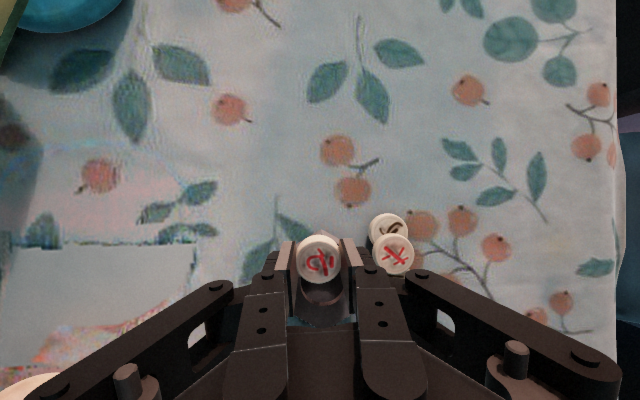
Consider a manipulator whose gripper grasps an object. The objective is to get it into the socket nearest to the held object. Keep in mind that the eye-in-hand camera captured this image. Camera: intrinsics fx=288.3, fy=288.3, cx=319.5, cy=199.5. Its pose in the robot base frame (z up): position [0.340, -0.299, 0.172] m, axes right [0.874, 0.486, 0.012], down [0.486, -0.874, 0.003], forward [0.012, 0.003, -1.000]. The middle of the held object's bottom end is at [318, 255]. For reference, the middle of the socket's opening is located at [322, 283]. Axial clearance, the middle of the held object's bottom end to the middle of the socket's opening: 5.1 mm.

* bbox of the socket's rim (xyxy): [300, 260, 345, 306]
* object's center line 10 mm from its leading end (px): [318, 262]
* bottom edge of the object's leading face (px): [318, 275]
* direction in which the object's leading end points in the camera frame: [-0.02, -0.21, 0.98]
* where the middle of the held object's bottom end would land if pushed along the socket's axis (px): [318, 253]

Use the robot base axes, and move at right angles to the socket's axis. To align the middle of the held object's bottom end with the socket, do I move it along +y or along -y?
-y

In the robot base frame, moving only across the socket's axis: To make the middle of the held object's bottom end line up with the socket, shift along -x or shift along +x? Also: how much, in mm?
10.8 mm +x

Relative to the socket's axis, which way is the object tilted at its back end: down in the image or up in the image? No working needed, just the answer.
down

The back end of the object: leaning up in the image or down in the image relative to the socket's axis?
down

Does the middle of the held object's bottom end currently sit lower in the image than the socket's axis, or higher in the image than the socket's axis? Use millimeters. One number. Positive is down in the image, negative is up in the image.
-17.3

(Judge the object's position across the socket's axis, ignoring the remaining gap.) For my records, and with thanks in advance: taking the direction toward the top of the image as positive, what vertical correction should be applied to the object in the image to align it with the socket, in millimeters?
-17.3 mm

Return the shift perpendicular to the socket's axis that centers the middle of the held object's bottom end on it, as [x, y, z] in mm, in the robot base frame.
[10.8, -13.8, 0.0]

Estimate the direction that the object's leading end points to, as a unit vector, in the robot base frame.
[-0.11, 0.18, -0.98]

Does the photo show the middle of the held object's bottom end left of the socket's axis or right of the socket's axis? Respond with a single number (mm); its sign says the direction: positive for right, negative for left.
-2.7

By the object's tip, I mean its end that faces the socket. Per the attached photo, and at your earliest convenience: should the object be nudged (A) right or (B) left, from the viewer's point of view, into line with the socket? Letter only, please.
A
